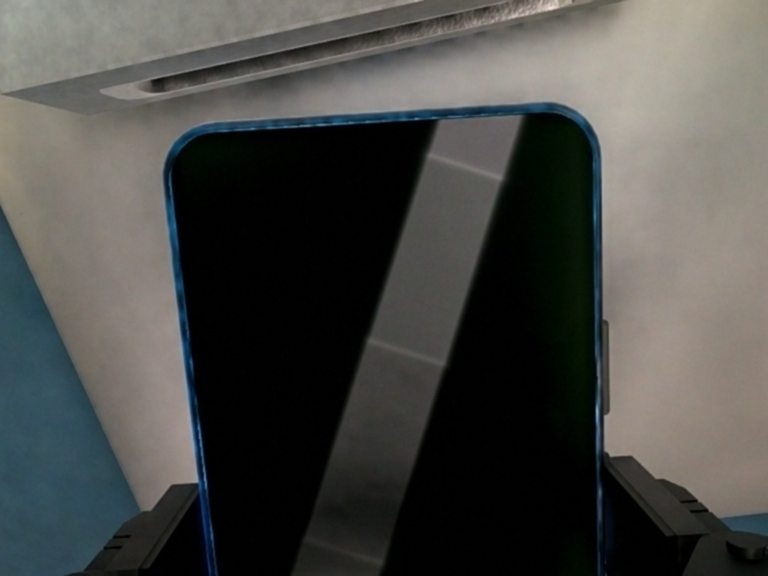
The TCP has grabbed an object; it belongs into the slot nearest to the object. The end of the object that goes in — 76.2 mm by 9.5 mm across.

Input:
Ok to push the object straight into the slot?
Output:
Not yet. Tilt the object's back end 7° to the right and 4° toward the viewer, pivoting on its leading end. Roll it 5° anticlockwise, as seen from its back end. Shift the object 2.1 mm to the left. Then guide it straight in.

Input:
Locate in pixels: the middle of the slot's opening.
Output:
(352, 44)

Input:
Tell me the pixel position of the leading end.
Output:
(376, 111)

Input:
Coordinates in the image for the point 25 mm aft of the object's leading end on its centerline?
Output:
(385, 254)

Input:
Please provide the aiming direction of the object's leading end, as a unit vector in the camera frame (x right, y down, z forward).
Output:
[-0.06, -0.98, -0.16]

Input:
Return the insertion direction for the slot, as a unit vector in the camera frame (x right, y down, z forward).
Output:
[-0.18, -0.98, -0.10]

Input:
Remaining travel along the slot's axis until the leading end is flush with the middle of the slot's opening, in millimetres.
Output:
12.0 mm

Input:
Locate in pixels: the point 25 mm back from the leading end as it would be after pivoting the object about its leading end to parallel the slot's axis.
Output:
(402, 252)

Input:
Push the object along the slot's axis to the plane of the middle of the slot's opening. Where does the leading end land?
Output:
(363, 41)

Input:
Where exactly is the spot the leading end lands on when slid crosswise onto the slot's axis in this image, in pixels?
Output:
(364, 114)
